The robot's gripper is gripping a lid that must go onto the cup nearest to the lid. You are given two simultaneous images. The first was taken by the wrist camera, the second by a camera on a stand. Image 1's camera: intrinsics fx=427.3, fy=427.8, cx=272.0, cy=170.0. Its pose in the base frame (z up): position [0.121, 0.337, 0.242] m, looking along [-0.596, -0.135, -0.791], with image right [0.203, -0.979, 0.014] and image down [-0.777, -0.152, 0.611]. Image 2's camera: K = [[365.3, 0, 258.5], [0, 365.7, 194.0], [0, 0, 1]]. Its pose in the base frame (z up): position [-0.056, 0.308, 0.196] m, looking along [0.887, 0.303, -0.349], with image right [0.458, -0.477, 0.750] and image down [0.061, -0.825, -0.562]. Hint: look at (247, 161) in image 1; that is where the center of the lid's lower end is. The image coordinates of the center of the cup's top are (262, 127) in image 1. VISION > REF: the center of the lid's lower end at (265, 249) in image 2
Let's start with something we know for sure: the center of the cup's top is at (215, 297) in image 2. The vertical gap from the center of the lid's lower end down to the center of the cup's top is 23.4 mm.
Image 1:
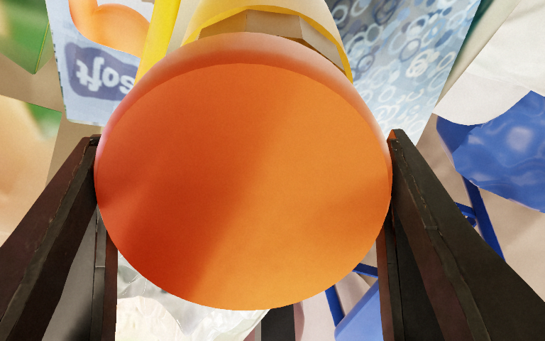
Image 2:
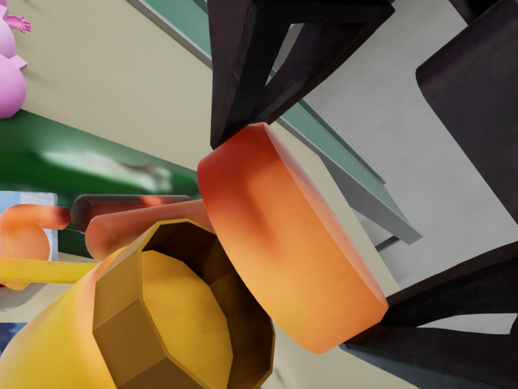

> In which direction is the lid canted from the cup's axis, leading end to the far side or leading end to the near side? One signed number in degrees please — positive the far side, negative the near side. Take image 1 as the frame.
10
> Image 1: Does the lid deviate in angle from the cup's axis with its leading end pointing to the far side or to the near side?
far side
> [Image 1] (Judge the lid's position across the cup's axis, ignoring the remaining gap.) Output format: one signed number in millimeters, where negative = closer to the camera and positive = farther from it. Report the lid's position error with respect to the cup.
-3.3
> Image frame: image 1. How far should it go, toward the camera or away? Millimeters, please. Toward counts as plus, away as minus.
-3.3 mm
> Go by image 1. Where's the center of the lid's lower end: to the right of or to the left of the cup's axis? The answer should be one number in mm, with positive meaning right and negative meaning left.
-4.2
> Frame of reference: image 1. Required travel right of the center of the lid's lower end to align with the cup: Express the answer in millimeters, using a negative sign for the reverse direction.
4.2
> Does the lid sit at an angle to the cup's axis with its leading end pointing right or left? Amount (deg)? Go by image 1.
left, 1°
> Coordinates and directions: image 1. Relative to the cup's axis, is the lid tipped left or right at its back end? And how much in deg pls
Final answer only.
right, 1°
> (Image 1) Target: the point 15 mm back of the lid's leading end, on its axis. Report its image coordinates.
(246, 188)
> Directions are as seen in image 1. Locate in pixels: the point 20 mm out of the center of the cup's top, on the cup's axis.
(261, 163)
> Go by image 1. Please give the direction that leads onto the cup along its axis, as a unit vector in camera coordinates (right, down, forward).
[-0.01, -0.61, 0.79]
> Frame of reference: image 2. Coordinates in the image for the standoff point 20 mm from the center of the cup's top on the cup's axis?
(260, 267)
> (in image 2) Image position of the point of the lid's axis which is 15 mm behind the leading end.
(303, 224)
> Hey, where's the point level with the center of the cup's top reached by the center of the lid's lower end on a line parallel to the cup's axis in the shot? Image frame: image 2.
(214, 283)
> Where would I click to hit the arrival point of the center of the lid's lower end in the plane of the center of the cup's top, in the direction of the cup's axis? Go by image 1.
(249, 118)
